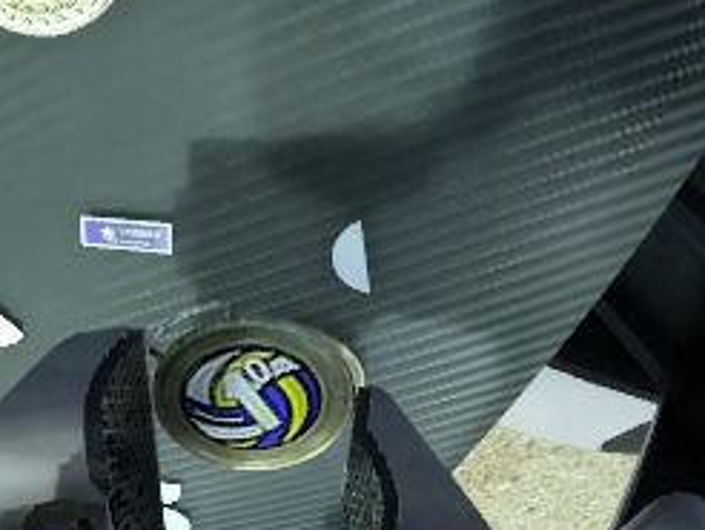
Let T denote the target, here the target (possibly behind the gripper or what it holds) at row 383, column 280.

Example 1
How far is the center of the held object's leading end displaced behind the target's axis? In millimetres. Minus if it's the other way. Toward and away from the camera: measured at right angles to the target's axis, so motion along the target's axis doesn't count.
-30
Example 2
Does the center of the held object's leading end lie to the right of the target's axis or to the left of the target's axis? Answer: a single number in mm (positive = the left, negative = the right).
7
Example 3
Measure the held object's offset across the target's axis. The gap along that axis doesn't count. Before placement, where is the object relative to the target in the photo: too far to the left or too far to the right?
It's too far to the left.
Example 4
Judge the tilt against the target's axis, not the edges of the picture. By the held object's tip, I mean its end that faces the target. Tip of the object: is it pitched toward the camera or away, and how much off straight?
Away, 5°
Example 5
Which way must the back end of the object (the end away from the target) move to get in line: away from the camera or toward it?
Away from the camera
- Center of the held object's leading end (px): [246, 389]
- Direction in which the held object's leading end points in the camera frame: [0.03, -0.50, 0.86]
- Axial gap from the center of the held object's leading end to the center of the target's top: 30 mm
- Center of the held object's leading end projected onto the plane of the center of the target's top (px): [253, 291]
